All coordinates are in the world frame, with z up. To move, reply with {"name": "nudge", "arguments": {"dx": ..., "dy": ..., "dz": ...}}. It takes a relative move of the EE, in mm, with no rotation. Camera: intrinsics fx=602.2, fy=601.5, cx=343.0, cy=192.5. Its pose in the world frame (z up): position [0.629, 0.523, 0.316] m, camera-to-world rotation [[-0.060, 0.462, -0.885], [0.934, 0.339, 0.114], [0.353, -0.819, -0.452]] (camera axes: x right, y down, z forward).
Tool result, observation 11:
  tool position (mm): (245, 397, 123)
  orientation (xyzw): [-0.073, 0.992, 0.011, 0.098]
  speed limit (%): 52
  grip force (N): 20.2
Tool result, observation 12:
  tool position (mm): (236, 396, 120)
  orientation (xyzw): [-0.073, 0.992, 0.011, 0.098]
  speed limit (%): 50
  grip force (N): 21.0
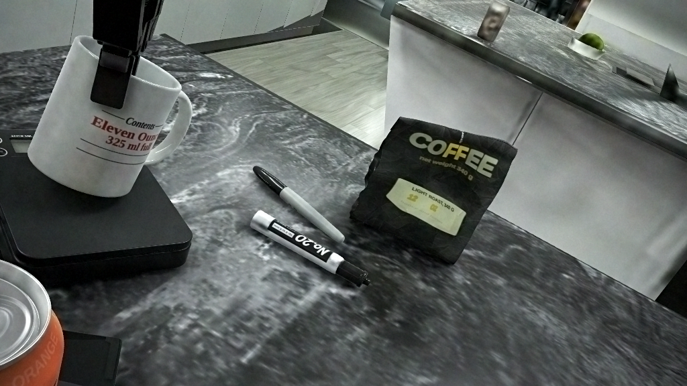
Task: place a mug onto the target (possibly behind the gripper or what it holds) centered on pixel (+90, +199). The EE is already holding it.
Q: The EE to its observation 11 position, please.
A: {"name": "nudge", "arguments": {"dx": 9, "dy": 1, "dz": 3}}
